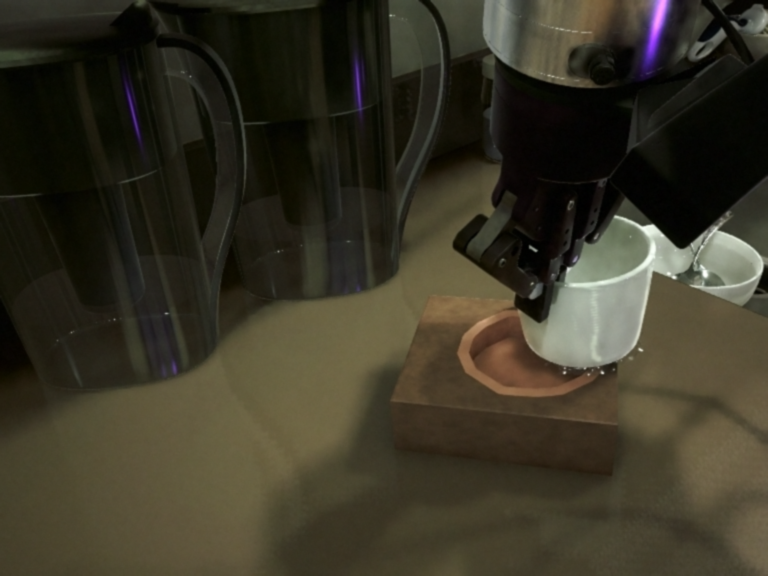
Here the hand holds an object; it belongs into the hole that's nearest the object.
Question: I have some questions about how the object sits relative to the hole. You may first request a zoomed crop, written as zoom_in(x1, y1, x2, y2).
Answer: zoom_in(358, 160, 768, 570)
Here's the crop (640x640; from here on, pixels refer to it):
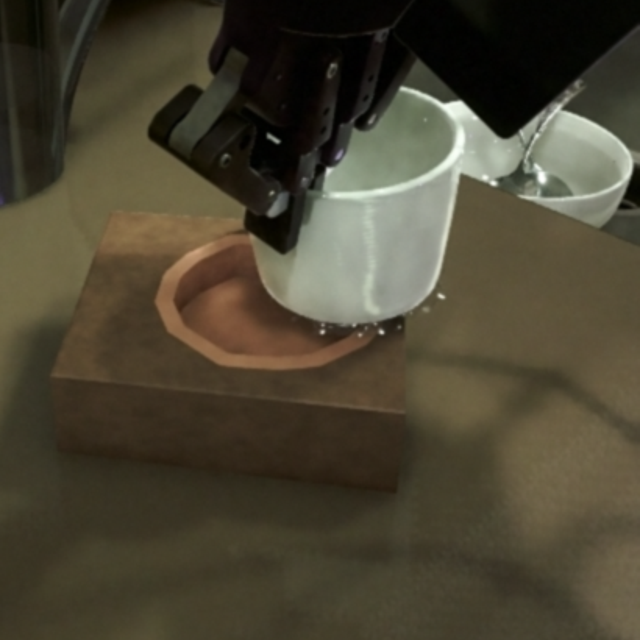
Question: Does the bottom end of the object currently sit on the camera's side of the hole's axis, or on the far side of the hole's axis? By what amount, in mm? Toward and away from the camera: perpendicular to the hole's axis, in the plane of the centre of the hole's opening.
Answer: 10.3 mm to the far side
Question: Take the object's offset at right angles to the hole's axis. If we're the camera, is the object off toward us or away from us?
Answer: away from us
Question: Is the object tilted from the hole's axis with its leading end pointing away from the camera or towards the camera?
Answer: Away
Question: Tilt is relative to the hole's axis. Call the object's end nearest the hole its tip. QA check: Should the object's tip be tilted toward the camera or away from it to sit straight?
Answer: The tip should be tilted 1.7° toward the camera.
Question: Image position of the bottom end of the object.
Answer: (346, 276)
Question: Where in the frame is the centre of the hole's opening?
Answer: (266, 296)
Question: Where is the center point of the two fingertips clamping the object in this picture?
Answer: (276, 226)
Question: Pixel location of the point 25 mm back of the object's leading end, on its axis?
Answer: (345, 228)
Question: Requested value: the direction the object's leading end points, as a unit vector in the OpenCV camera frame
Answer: [0.15, 0.83, 0.53]
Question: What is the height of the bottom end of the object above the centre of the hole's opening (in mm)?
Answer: 6.0
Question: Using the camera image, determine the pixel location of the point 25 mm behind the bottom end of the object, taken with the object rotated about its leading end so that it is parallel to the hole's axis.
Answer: (350, 227)
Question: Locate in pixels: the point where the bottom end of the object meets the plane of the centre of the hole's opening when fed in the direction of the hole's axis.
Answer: (345, 287)
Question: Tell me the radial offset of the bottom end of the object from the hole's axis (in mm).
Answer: 34.2
